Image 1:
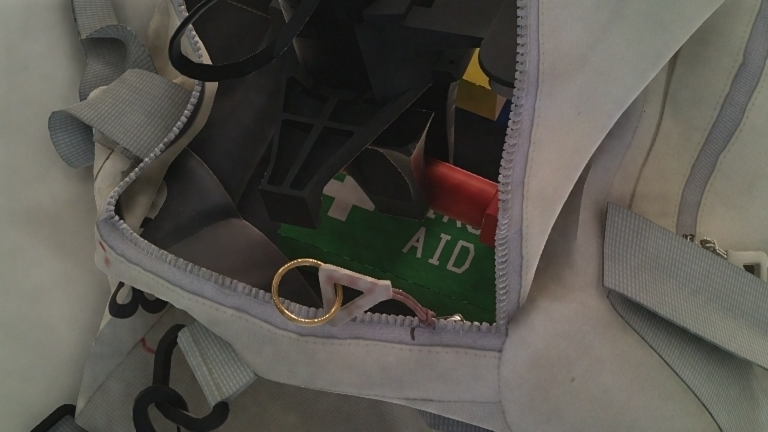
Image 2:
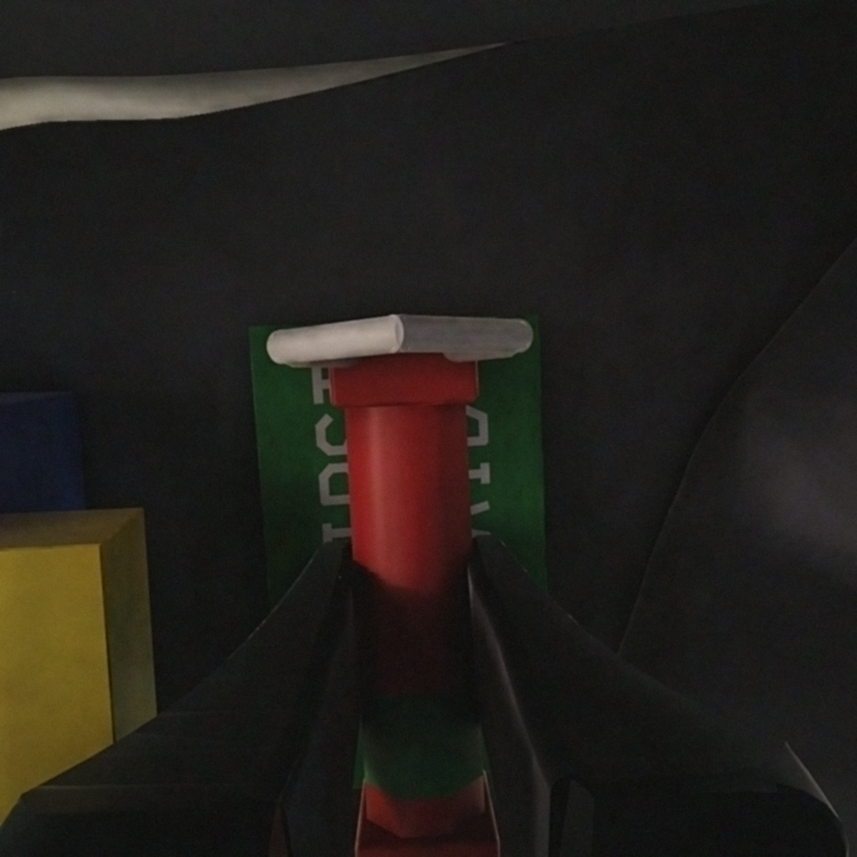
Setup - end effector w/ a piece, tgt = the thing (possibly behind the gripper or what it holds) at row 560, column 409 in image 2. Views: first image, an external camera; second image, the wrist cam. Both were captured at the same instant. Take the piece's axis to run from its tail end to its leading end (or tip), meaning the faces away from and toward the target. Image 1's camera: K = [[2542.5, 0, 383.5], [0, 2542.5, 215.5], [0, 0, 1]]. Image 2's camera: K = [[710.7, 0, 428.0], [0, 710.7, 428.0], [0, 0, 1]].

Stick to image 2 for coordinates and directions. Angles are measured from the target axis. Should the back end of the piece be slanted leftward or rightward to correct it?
It should be slanted rightward.

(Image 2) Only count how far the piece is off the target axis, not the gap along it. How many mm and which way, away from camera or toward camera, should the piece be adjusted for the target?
1 mm away from the camera.

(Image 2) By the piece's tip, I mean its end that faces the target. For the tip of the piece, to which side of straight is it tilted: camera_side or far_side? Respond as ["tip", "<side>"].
["tip", "far_side"]

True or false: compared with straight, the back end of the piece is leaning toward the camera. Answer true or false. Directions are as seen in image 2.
true

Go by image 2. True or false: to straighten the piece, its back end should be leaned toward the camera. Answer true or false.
false

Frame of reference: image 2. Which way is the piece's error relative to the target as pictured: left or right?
Left

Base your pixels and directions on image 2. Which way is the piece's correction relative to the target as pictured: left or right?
Right
